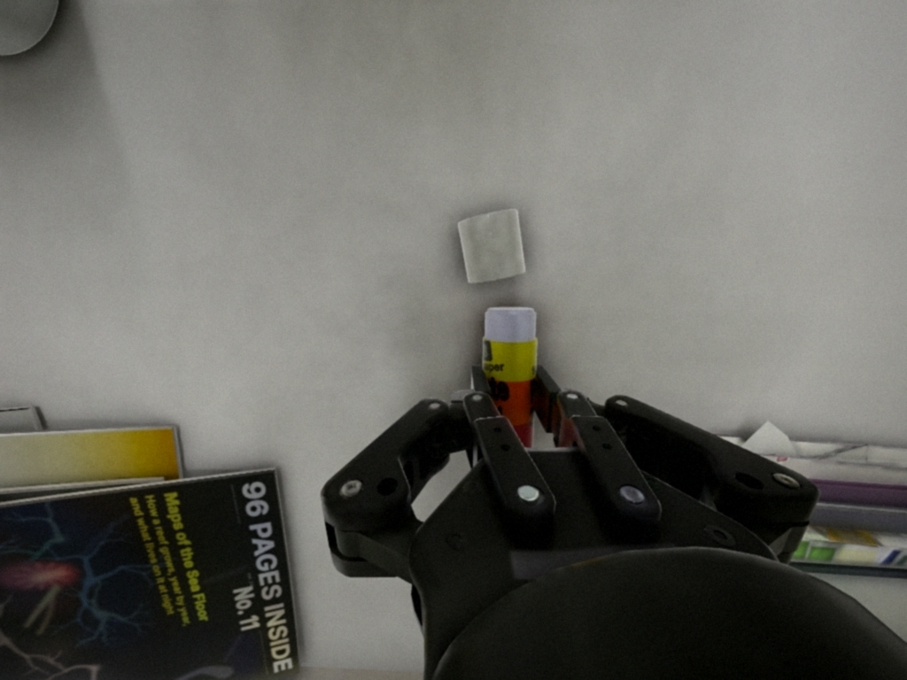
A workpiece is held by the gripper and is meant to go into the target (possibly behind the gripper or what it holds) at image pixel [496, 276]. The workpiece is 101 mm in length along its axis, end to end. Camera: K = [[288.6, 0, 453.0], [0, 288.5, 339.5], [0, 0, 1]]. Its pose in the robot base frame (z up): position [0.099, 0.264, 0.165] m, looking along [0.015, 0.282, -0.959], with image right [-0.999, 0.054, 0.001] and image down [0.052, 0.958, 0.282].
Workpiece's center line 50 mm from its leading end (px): (508, 396)
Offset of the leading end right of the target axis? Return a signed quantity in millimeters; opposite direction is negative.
+4.6
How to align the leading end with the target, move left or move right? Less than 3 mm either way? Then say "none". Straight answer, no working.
Left
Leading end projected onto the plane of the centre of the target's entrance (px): (505, 274)
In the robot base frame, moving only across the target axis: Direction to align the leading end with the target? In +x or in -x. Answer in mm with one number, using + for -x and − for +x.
-5.0
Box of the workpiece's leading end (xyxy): [487, 306, 534, 310]
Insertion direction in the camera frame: [-0.20, -0.94, -0.28]
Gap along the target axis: 18.2 mm
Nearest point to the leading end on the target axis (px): (501, 311)
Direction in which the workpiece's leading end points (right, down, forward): [-0.01, -0.98, -0.18]
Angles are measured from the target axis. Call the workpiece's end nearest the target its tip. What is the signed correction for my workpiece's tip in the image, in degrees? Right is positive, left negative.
-10°
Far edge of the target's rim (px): (496, 274)
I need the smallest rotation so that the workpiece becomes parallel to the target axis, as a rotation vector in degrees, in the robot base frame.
[-6, -1, 11]
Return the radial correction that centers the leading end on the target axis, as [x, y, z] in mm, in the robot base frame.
[5.0, 0.7, 2.7]
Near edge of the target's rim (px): (496, 279)
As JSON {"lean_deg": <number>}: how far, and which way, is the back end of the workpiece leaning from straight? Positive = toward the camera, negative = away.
{"lean_deg": 7}
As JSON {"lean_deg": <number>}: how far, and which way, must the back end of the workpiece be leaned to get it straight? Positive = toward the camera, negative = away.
{"lean_deg": -7}
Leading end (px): (510, 308)
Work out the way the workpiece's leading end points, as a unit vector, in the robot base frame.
[-0.04, -0.99, -0.10]
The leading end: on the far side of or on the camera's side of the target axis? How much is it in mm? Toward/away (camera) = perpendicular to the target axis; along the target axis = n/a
Hard to tell from this view: somewhere between 13.0 mm to the camera's side and 8.0 mm to the far side. I'd look again from closer, or from another side.
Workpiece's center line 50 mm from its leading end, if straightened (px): (522, 391)
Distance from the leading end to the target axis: 5.7 mm
